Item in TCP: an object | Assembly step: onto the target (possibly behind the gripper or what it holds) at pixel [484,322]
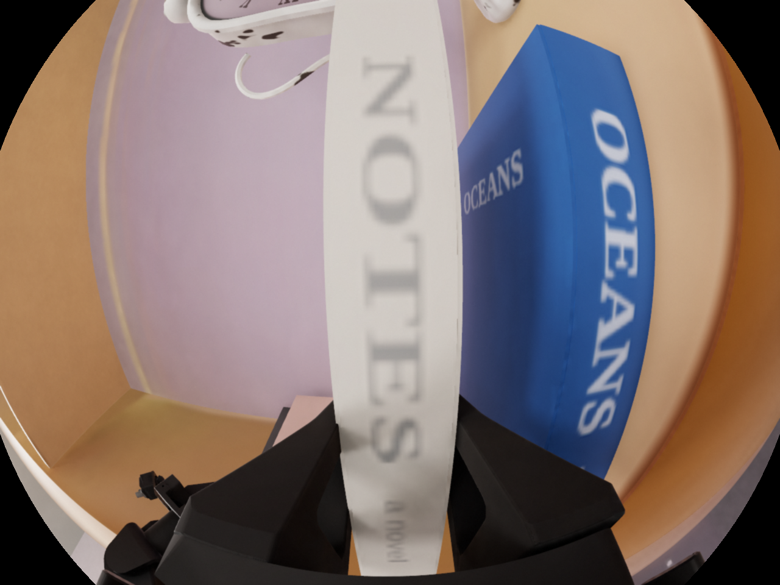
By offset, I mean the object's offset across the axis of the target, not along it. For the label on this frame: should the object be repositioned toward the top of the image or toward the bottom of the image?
Bottom
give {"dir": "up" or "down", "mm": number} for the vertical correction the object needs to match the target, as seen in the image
{"dir": "down", "mm": 3}
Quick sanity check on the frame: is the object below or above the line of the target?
Above
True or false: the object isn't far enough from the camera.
True
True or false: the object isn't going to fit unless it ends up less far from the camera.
False
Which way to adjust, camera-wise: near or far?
Far.
